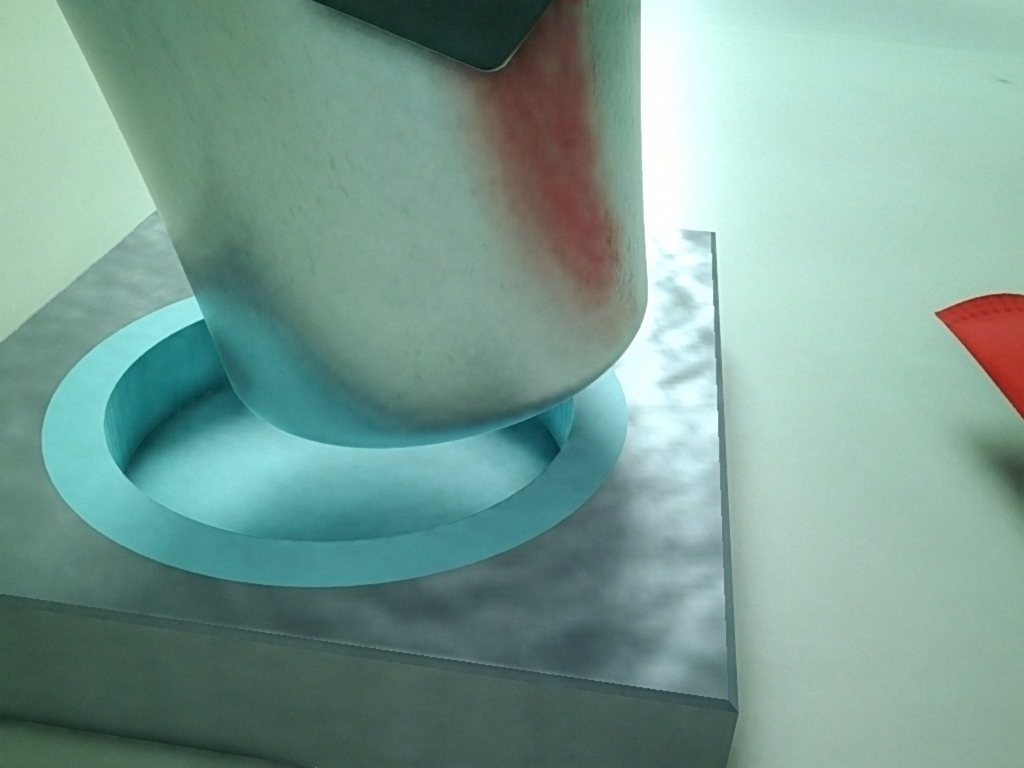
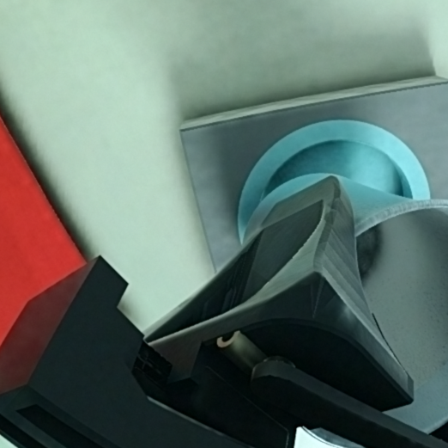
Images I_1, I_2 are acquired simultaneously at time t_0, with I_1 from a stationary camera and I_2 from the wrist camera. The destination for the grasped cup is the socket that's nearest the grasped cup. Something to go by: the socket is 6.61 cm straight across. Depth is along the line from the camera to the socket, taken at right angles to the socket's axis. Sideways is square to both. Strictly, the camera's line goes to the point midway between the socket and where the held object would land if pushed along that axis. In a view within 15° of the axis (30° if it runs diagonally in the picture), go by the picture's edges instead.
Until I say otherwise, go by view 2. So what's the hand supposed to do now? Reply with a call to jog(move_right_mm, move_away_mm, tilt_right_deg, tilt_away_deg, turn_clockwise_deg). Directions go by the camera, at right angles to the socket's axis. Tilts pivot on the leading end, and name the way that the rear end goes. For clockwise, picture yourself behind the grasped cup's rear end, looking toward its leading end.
jog(14.0, -2.4, -12, -1, 0)
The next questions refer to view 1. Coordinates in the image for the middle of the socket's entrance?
[346, 392]
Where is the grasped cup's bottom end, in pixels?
[442, 339]
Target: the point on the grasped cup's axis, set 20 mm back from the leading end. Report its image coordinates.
[413, 211]
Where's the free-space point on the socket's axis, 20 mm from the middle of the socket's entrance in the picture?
[340, 267]
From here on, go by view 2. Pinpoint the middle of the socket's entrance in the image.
[337, 218]
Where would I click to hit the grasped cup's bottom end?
[312, 245]
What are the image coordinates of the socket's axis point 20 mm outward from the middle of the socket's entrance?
[349, 237]
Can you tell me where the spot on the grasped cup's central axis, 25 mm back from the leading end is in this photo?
[337, 268]
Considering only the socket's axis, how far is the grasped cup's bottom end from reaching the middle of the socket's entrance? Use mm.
7 mm
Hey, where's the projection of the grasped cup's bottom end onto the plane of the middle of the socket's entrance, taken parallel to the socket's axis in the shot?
[309, 237]
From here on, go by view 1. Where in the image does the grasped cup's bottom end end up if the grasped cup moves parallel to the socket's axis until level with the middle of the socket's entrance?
[441, 382]
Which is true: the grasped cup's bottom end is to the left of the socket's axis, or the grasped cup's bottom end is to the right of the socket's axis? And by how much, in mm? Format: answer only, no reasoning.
14 mm right
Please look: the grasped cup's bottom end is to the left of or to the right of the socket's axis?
right
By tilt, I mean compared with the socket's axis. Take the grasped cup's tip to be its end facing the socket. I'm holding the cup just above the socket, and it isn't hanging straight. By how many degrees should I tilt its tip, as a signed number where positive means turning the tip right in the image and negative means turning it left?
-12°
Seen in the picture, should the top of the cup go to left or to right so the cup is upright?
right
